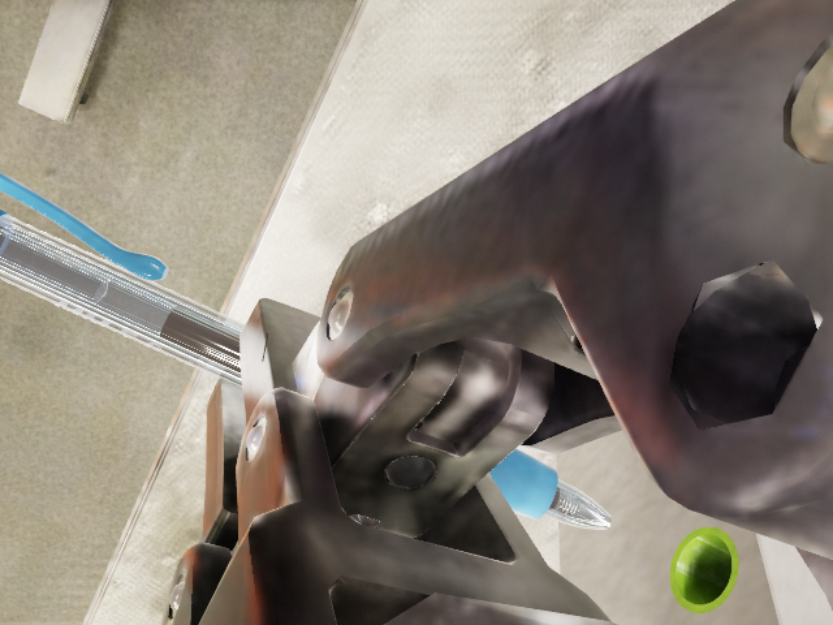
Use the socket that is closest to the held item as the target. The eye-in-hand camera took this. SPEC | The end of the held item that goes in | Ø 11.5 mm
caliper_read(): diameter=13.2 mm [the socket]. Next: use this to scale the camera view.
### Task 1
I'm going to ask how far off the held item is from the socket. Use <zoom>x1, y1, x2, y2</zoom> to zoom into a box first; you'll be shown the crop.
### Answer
<zoom>453, 245, 833, 625</zoom>
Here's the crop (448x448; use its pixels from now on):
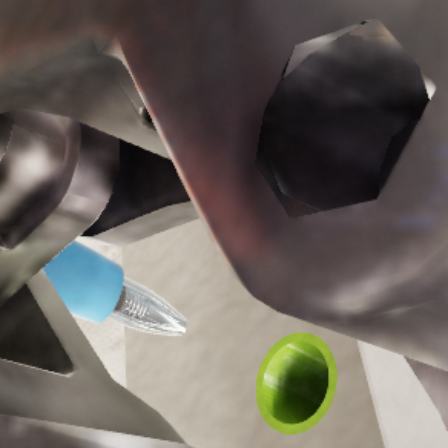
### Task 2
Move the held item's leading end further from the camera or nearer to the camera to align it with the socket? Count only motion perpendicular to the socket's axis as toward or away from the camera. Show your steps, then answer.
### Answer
Leading end at (181, 327), socket at (294, 381)
Gap along the axis ≈ 22.2 mm
Pushed straight in, it lands at (286, 378)
Its miss has a component of 8.5 px further from the camera
Scale that way ≈ 4.88 px/mm
Offset = 8.5 / 4.88 = 1.7 mm
Final answer: nearer
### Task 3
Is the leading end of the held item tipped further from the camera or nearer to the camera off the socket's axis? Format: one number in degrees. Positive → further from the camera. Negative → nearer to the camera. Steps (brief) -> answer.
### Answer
If it were straight, the held item would be seen about 53° from end-on
It's seen about 61° from end-on
Its rear end leans 61 - 53 = 8° further from the camera, so its leading end points nearer to the camera
Final answer: -8
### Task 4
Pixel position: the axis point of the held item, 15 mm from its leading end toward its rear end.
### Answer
(97, 288)
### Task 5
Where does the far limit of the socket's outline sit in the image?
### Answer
(266, 368)
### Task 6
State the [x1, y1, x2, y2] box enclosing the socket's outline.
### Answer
[262, 341, 328, 424]
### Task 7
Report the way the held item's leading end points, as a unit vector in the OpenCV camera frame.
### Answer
[0.89, 0.43, 0.15]
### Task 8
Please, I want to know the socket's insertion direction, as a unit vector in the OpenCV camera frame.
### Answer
[0.84, 0.46, 0.29]
